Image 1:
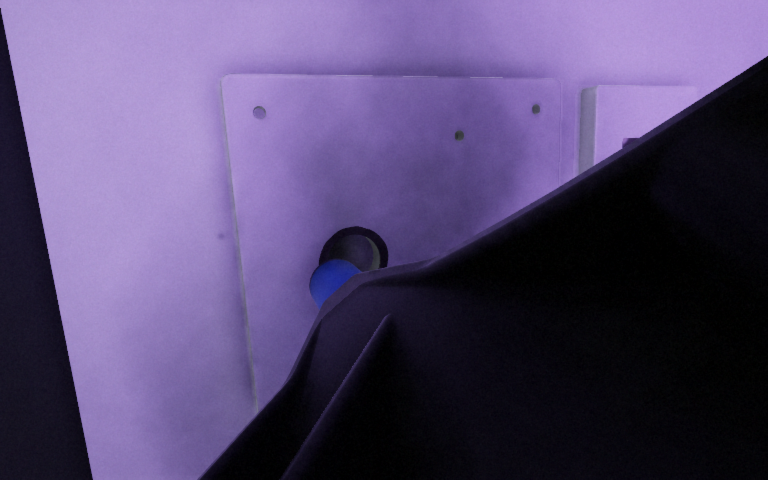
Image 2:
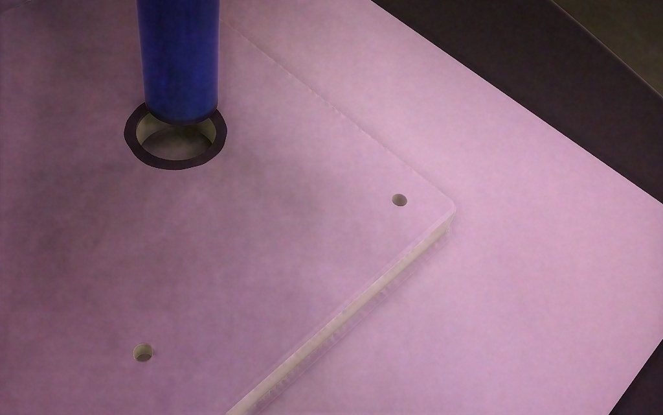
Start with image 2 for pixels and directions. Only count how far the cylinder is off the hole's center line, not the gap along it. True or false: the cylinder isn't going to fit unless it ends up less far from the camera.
True
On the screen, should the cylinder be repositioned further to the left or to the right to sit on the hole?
It should be repositioned further to the left.
